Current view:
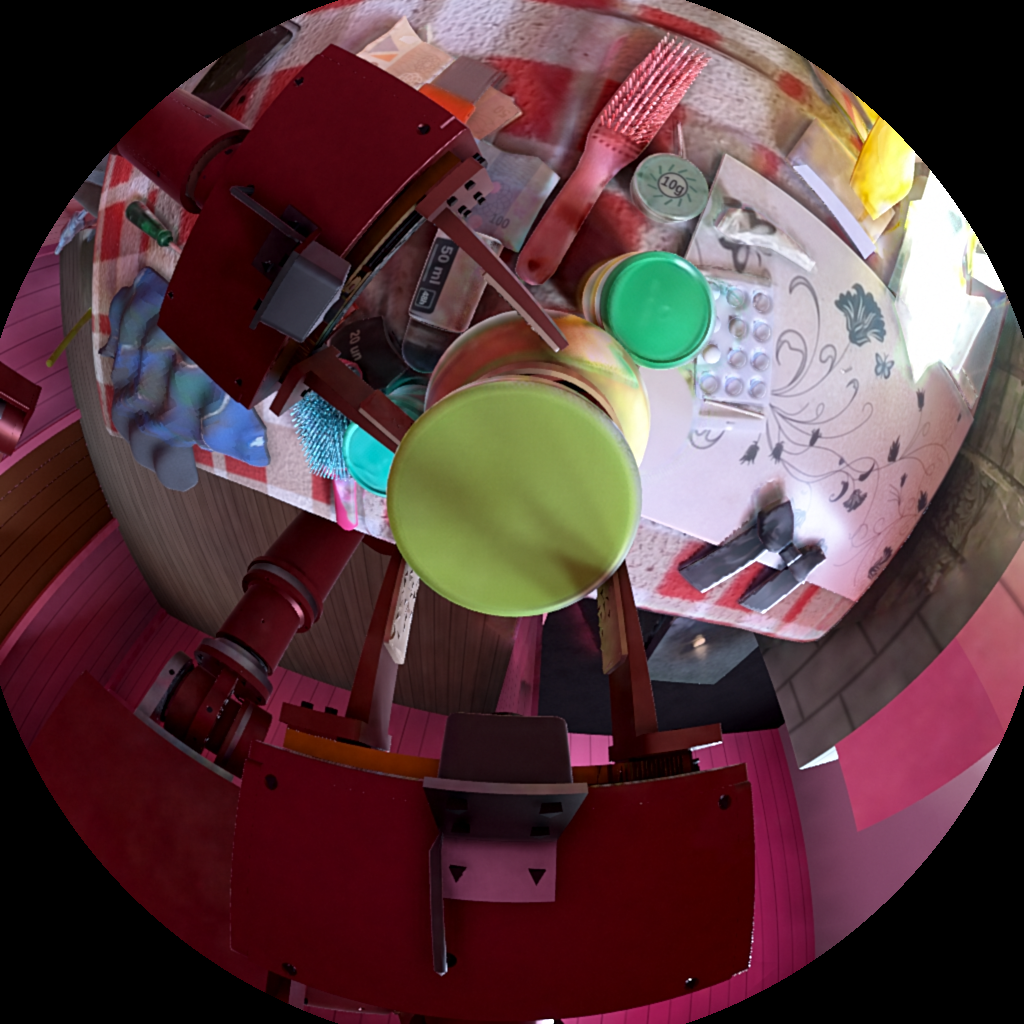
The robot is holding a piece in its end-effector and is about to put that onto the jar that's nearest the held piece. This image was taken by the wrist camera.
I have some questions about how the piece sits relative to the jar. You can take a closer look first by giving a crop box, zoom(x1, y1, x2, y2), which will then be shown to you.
zoom(330, 220, 660, 550)
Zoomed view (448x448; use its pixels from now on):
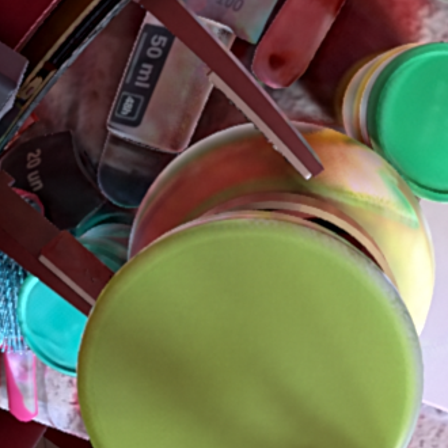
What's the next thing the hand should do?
Swing the piece's tail end 3.9° left and 9.8° away from the camera, pivoting on its leading end. Move the piece 5 mm right and 2 mm towards the camera. Then guide it straight on.
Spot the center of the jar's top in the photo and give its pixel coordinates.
(274, 329)
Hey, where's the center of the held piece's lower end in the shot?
(250, 375)
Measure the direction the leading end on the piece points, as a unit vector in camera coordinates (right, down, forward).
[0.01, -0.41, 0.91]
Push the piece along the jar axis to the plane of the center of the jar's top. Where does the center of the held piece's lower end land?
(257, 332)
